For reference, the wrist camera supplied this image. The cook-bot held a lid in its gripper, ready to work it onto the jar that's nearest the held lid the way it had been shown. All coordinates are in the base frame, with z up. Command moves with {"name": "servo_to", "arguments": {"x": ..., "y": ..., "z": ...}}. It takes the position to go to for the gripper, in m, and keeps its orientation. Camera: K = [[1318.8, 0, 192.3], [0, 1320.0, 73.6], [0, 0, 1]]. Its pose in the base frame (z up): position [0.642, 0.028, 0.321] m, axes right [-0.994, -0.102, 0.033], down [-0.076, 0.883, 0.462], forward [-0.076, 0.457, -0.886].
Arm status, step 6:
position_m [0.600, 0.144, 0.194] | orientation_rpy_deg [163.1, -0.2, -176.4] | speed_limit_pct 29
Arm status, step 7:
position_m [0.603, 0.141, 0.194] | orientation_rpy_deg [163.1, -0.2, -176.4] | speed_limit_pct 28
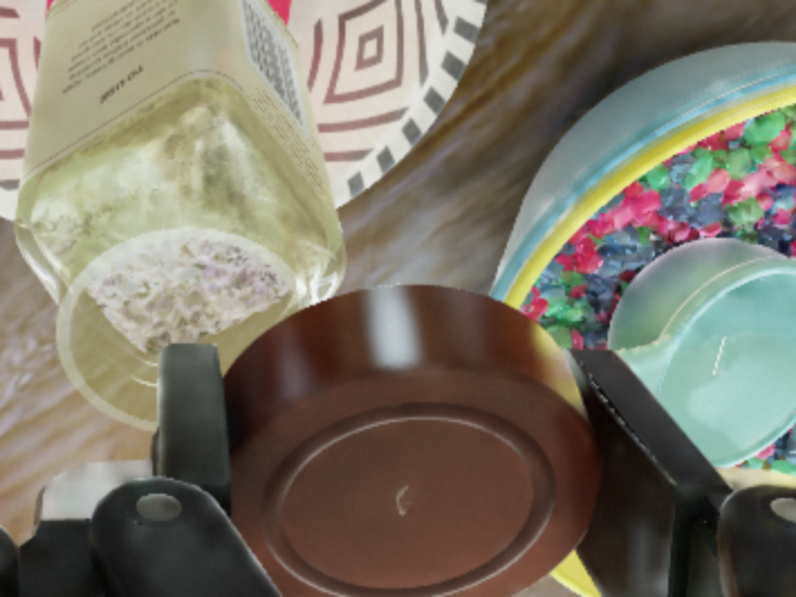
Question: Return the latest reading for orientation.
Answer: [163.1, -0.2, -176.4]
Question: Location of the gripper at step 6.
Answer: [0.600, 0.144, 0.194]
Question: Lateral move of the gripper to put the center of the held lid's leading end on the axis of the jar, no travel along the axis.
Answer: {"name": "servo_to", "arguments": {"x": 0.625, "y": 0.157, "z": 0.194}}
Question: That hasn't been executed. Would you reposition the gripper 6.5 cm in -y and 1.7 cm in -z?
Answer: {"name": "servo_to", "arguments": {"x": 0.603, "y": 0.076, "z": 0.177}}
